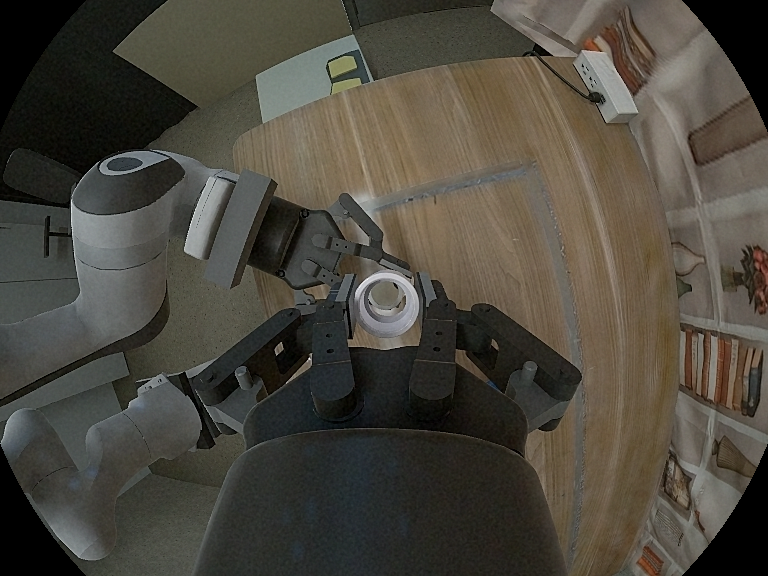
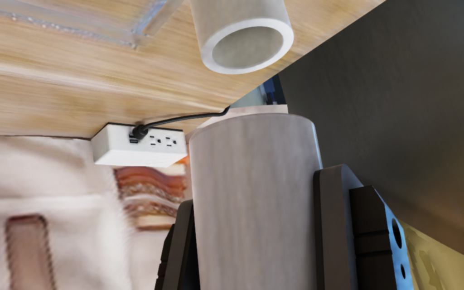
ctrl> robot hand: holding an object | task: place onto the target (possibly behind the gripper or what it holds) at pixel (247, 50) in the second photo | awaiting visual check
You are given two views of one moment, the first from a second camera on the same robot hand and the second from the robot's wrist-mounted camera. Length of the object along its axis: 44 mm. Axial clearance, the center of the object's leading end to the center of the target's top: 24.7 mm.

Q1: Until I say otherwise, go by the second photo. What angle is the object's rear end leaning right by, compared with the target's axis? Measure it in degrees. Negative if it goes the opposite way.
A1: -6
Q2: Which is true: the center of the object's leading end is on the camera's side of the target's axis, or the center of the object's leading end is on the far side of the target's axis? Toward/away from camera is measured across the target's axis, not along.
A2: Far side
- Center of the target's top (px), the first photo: (384, 292)
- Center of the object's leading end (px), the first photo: (388, 295)
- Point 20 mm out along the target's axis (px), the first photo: (381, 294)
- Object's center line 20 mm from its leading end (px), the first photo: (387, 299)
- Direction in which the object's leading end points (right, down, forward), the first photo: [0.04, -0.10, 0.99]
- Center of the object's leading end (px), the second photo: (251, 136)
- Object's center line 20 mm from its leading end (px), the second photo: (261, 210)
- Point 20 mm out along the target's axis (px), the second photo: (264, 114)
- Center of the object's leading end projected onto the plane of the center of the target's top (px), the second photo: (232, 58)
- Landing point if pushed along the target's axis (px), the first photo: (391, 292)
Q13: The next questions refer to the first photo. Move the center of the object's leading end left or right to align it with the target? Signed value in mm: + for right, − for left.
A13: -5
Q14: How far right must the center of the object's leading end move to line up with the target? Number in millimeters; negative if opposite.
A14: -5
